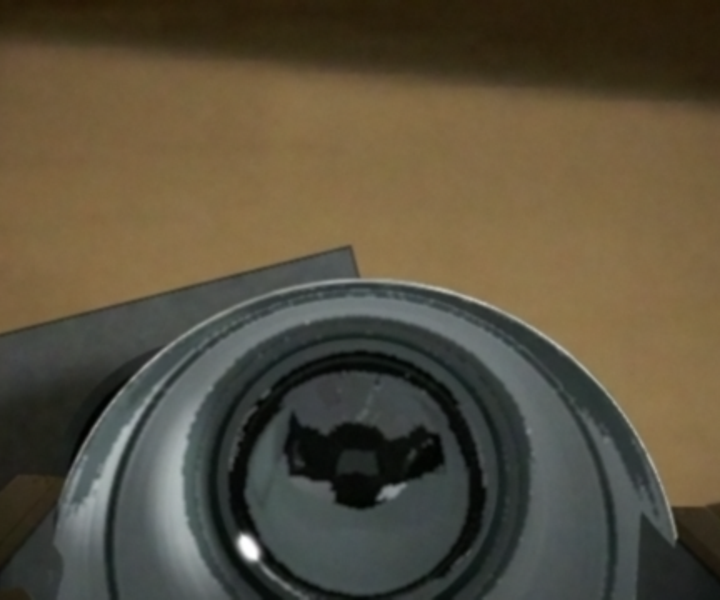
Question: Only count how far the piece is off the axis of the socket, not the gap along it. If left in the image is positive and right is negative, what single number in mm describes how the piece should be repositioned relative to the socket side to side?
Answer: +31 mm
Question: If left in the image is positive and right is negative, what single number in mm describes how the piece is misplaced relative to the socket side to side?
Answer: -31 mm
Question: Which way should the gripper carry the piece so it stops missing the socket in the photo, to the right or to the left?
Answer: It should carry it to the left.
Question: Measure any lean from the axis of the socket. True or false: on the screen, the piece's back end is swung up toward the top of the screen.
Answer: False
